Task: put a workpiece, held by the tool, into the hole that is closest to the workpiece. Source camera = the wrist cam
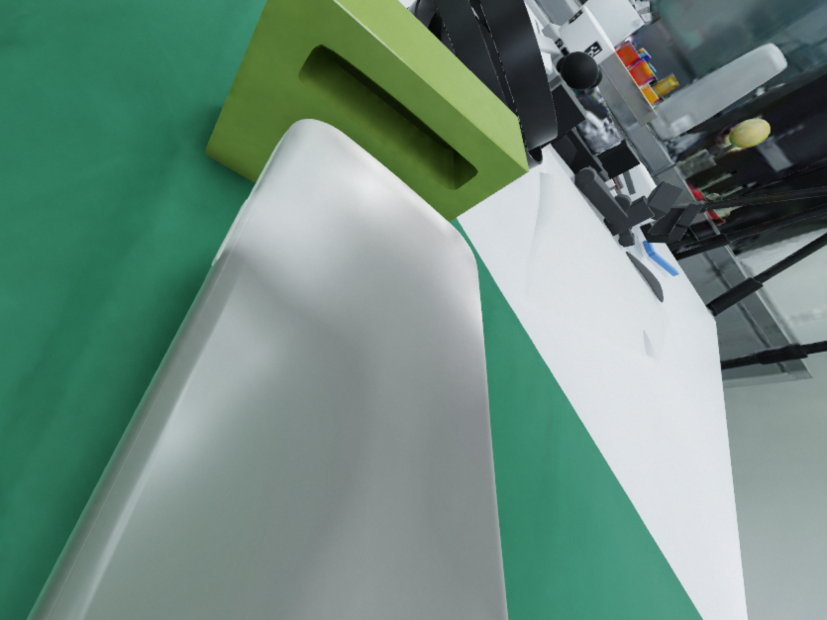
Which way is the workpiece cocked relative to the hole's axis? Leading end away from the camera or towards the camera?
away
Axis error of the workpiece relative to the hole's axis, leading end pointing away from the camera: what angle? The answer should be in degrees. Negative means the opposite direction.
7
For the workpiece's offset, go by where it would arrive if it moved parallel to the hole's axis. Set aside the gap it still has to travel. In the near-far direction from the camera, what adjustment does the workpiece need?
Move it farther from the camera.
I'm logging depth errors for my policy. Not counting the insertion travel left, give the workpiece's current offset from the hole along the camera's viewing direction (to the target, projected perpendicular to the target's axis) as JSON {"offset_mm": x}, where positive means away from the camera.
{"offset_mm": -2}
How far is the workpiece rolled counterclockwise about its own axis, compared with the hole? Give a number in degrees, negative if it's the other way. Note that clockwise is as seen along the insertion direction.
-2
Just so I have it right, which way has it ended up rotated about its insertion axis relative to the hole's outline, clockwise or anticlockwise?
Clockwise
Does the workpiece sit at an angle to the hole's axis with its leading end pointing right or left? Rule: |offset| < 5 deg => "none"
none
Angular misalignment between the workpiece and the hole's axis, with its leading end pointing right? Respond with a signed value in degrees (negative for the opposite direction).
1
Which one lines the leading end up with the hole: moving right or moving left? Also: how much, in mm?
0 mm
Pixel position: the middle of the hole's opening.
(397,128)
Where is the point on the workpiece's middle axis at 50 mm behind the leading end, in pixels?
(375,323)
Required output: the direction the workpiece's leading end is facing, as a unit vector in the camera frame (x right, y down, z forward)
[0.15, -0.78, 0.61]
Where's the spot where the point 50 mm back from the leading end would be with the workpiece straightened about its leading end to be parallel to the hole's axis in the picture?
(380,335)
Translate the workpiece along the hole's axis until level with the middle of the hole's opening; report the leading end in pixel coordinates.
(396,124)
